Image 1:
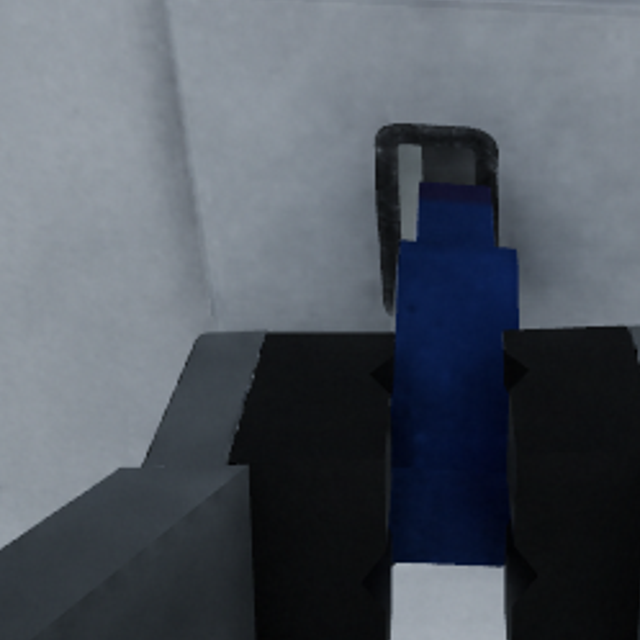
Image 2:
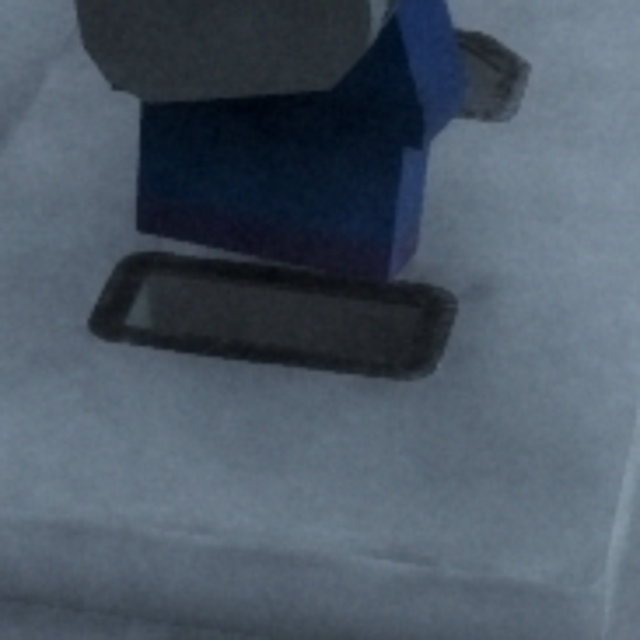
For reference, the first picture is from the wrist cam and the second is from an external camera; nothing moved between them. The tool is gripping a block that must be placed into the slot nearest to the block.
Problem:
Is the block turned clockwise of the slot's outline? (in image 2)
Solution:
Yes.
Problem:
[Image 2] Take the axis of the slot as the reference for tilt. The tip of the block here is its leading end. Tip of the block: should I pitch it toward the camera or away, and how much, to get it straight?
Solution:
Away, 9°
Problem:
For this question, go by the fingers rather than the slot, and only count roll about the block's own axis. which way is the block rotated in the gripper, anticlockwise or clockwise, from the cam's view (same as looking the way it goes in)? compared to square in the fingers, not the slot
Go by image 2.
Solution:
clockwise
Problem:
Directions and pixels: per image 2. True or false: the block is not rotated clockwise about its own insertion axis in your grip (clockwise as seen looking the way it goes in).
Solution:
False
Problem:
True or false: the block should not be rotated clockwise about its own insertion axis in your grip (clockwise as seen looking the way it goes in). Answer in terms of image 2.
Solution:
True
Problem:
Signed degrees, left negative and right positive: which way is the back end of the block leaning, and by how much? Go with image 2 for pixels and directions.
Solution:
+4°
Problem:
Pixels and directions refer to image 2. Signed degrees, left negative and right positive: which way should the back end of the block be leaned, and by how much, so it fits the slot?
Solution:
-4°
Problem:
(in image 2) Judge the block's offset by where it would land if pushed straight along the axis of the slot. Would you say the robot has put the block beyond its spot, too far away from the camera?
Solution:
Yes
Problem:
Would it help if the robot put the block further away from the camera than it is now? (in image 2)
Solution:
No
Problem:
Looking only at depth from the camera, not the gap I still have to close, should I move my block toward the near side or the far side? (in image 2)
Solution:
Toward the near side.
